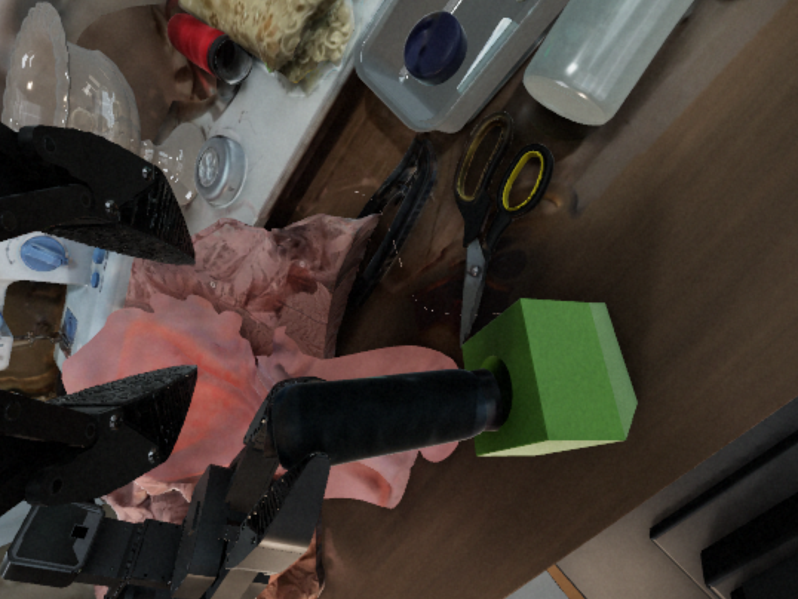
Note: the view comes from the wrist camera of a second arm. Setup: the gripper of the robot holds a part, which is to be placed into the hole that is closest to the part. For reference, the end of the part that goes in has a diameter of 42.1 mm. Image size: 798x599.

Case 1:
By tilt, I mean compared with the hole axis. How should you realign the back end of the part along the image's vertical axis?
Tilt it up
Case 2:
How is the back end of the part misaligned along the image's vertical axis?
Tilted down
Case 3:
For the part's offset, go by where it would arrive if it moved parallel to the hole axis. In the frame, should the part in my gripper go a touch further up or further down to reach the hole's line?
up
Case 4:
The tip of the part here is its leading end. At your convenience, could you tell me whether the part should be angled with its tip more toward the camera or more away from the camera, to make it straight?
Away
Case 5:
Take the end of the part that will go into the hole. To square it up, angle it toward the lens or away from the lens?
Away from the lens
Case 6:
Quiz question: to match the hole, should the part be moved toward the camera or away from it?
Away from it
